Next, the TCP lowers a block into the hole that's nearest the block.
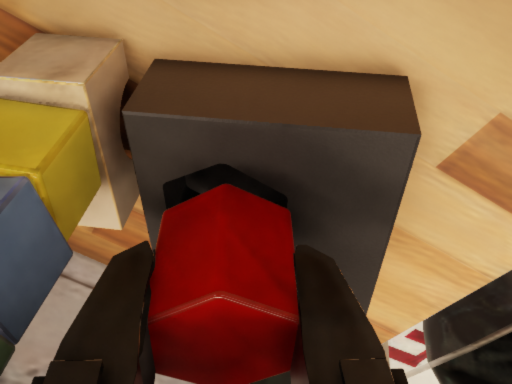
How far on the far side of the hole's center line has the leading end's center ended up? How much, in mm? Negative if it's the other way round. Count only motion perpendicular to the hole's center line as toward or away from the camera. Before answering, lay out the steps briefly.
Leading end at [227, 235], hole at [225, 215]
Gap along the axis ≈ 9.0 mm
Pushed straight in, it lands at [232, 214]
Its miss has a component of 2.5 px towards the camera
Scale that way ≈ 2.12 px/mm
Offset = 2.5 / 2.12 = 1.2 mm
So: -1.2
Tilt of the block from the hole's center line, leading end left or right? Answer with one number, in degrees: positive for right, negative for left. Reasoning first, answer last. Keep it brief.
Leading end at [227, 235]
30 mm back along its center line: [227, 316]
If it were straight, that would be at [208, 319]
The difference has a component of 18.2 px right
At about 3.82 px/mm, that's 18.2 / 3.82 = 4.8 mm
Its back end leans asin(4.8 / 30) = 9° that way, so its leading end points left
So: -9
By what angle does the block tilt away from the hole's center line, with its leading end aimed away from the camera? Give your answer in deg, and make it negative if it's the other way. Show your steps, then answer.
If it were straight, the block would be seen about 49° from end-on
It's seen about 45° from end-on
Its back end leans 49 - 45 = 4° towards the camera, so its leading end points away from the camera
So: +4
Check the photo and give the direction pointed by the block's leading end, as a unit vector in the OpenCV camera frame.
[-0.05, -0.64, 0.77]
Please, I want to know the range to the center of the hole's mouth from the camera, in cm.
15.1 cm
